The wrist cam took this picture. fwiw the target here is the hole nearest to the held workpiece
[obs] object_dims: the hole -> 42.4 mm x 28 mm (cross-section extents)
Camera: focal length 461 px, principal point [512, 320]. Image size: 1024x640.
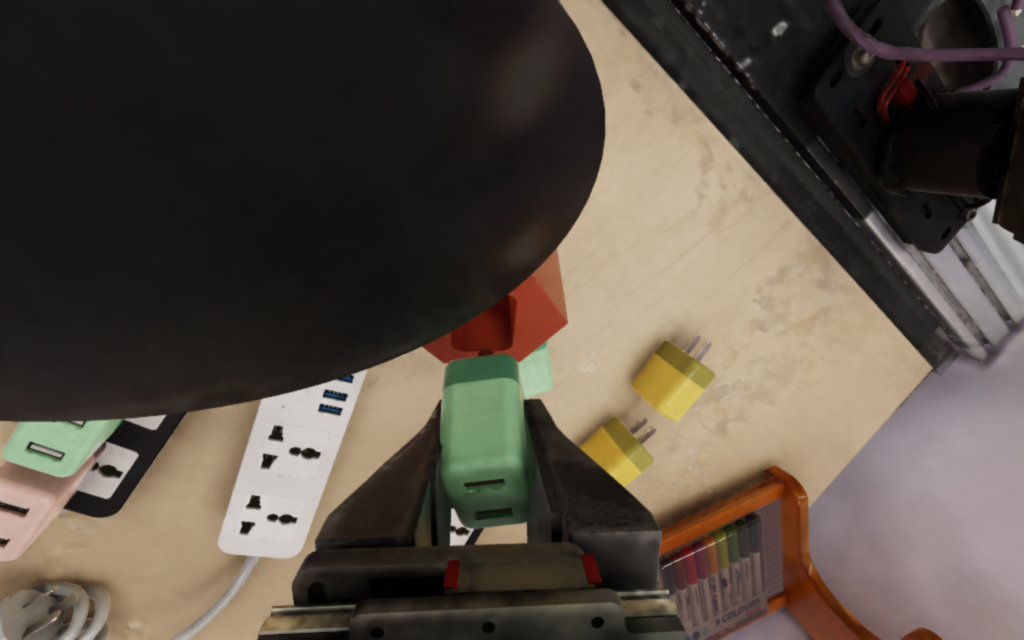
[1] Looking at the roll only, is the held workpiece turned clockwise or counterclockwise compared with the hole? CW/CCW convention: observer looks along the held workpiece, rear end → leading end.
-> Counterclockwise
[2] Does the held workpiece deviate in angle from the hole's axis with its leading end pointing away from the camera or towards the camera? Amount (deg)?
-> Away, 14°
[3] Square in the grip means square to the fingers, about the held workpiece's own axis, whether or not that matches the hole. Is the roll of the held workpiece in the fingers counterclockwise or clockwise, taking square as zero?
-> Counterclockwise
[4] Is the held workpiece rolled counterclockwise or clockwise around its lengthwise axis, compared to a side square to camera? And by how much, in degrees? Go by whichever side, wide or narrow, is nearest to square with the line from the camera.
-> Counterclockwise, 10°
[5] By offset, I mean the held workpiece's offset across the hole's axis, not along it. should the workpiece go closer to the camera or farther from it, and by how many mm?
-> closer to the camera, 3.7 mm
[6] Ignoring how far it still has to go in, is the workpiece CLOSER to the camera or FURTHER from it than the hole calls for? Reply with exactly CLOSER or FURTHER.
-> FURTHER
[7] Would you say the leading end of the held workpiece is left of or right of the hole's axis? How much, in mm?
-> Right, 2.2 mm
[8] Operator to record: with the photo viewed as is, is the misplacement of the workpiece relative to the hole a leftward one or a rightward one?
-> Rightward
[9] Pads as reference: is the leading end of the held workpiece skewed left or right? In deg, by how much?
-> 0°
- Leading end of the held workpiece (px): [488, 360]
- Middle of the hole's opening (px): [482, 325]
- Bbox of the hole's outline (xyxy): [446, 294, 517, 351]
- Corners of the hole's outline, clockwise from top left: [446, 294], [517, 294], [512, 350], [452, 351]
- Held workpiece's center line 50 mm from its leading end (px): [488, 467]
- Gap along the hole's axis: 15.5 mm
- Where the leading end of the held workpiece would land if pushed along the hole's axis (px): [487, 330]
